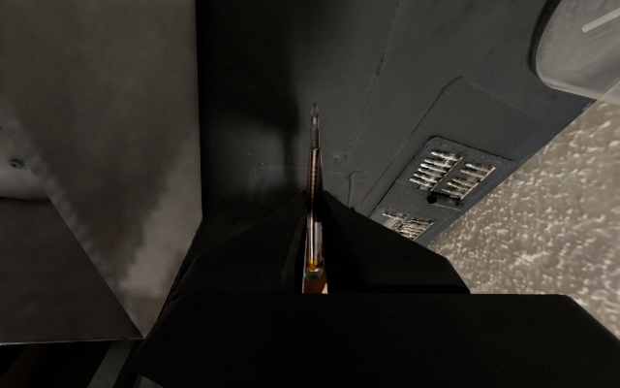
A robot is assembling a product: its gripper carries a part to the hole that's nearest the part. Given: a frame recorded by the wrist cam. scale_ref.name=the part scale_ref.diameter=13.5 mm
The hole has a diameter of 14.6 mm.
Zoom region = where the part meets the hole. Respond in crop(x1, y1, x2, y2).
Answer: crop(270, 200, 370, 300)
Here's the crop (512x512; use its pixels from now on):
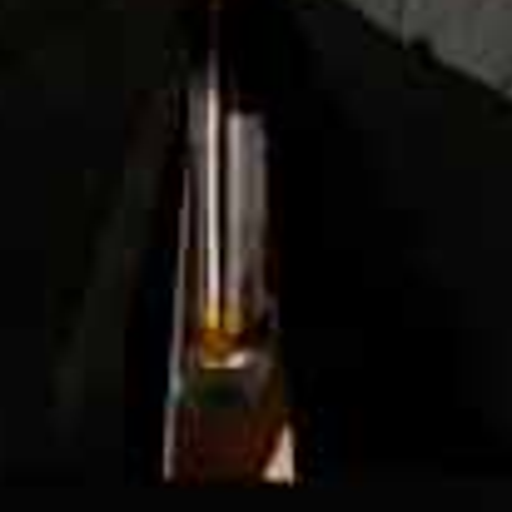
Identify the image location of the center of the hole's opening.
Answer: (217, 359)
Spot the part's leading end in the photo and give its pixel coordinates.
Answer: (227, 331)
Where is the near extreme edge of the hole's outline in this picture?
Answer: (218, 409)
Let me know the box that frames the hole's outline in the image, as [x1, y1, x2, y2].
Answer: [167, 313, 267, 409]
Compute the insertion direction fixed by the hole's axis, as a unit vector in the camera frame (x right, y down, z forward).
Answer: [0.03, 0.77, 0.64]
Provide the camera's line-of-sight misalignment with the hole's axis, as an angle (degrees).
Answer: 28°
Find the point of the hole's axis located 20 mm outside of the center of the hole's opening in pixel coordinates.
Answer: (214, 283)
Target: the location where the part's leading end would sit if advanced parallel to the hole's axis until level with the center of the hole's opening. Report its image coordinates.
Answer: (227, 348)
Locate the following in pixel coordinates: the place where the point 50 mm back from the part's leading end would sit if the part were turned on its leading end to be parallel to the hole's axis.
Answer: (222, 93)
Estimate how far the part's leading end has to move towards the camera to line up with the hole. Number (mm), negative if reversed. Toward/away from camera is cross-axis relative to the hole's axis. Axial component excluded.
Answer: 1.6
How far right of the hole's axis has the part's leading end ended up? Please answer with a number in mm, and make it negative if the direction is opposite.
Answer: 1.6
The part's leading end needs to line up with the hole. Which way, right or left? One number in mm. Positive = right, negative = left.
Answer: -1.6
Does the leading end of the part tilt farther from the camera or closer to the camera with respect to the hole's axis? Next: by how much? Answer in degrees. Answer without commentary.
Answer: Closer, 6°
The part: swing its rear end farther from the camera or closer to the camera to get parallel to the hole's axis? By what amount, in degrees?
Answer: Closer, 6°
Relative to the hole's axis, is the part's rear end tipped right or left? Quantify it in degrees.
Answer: Right, 1°
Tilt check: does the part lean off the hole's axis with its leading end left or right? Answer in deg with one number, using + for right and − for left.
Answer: -1
